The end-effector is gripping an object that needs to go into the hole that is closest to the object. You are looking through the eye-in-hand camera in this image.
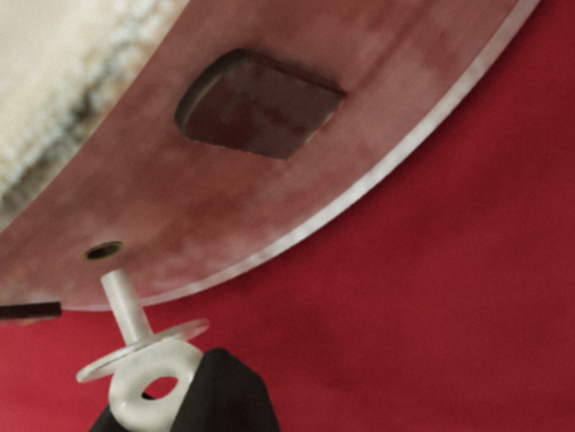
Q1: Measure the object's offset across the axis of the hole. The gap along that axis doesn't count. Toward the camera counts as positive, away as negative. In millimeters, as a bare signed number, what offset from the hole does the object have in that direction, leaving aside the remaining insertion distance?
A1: -6.7
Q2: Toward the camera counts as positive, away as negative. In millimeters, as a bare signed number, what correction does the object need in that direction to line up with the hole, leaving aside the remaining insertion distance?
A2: 6.7
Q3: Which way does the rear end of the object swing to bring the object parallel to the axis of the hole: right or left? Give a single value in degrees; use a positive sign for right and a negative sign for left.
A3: -4
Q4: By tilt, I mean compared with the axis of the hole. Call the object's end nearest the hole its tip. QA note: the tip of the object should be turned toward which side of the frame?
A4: Right
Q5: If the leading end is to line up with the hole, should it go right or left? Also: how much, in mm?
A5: 0.6 mm left
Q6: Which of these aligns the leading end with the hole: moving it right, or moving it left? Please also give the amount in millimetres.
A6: 0.6 mm left
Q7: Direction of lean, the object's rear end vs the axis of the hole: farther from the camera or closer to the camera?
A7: farther
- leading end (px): (113, 274)
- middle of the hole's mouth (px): (103, 252)
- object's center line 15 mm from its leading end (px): (142, 345)
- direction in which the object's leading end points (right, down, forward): [-0.39, -0.87, 0.31]
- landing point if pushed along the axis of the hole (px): (109, 261)
